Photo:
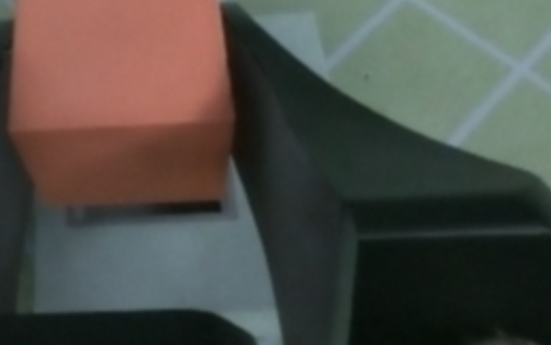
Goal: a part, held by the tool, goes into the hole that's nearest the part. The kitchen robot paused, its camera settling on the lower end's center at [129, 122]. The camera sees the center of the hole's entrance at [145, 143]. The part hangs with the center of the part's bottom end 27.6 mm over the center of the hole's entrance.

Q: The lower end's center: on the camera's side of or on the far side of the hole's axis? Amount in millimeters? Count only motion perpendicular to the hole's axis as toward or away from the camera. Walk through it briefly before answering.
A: Lower end at [129, 122], hole at [145, 143]
Gap along the axis ≈ 27.6 mm
Pushed straight in, it lands at [136, 168]
Its miss has a component of 24.1 px towards the camera
Scale that way ≈ 3.93 px/mm
Offset = 24.1 / 3.93 = 6.1 mm
So: camera's side, 6.1 mm
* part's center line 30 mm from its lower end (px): [117, 45]
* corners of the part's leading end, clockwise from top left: [47, 55], [206, 45], [225, 201], [42, 208]
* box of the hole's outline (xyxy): [72, 73, 229, 219]
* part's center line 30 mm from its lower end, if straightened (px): [117, 51]
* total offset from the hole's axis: 6.8 mm
